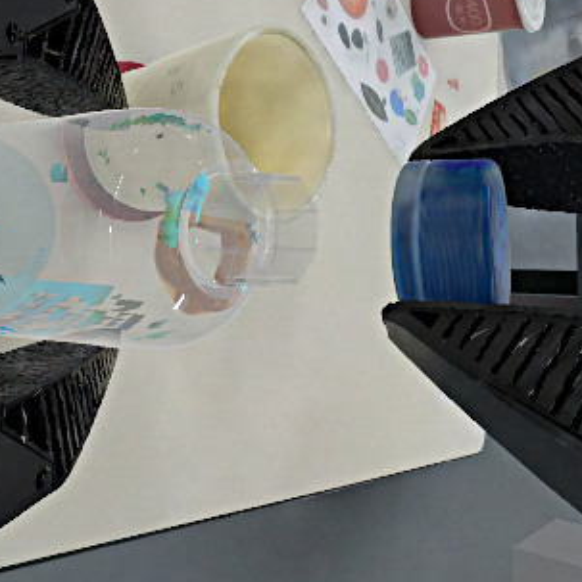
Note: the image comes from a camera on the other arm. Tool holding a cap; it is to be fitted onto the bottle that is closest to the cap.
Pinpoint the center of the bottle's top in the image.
(285, 229)
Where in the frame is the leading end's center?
(412, 242)
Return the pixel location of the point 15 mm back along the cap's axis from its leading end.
(493, 241)
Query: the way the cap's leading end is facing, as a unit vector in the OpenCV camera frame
[-0.92, 0.06, 0.38]
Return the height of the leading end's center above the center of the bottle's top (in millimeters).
29.1 mm
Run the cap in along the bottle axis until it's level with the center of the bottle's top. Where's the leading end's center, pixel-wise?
(294, 240)
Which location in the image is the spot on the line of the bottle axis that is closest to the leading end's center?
(405, 229)
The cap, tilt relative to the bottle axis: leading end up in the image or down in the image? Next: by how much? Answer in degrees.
Down, 1.6°
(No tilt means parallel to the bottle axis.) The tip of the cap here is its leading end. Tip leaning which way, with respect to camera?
Toward the camera.
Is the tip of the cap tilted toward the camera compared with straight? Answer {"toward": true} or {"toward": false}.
{"toward": true}
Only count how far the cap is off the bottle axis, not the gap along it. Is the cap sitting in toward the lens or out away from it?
out
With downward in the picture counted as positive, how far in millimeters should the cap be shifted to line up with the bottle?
-2.4 mm
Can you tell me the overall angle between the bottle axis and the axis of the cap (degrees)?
12.6°
